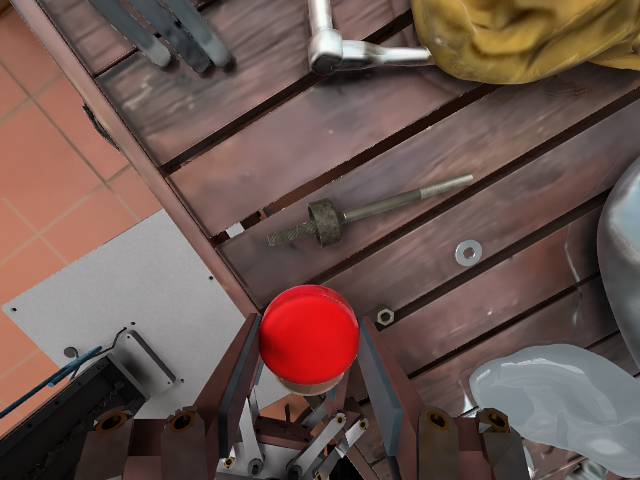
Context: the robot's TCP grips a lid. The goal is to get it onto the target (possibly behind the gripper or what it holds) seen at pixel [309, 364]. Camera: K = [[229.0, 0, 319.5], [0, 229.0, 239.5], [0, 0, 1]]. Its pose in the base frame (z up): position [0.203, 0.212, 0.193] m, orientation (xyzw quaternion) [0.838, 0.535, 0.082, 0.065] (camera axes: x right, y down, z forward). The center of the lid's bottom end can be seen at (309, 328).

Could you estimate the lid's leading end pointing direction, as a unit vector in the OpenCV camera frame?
[-0.06, -0.21, 0.98]
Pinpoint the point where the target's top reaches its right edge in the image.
(347, 362)
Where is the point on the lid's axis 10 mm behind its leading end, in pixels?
(309, 339)
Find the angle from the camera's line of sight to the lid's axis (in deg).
33°
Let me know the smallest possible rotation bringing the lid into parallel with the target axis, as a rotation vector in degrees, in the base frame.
[-1, 0, 0]
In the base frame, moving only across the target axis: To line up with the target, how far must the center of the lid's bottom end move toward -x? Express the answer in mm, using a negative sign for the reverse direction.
-32
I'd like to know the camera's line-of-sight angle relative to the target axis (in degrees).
40°
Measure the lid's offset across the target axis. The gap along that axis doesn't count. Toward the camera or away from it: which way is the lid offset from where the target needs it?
Toward
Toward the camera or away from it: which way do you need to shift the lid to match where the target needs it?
Away
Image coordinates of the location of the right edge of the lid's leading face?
(355, 325)
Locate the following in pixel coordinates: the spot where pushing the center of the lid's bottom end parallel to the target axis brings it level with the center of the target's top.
(308, 317)
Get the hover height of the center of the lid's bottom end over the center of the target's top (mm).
12 mm
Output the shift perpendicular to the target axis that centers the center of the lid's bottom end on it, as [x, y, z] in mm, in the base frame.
[31.8, -14.2, 0.0]
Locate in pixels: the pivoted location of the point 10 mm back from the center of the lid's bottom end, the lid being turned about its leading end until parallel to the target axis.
(309, 338)
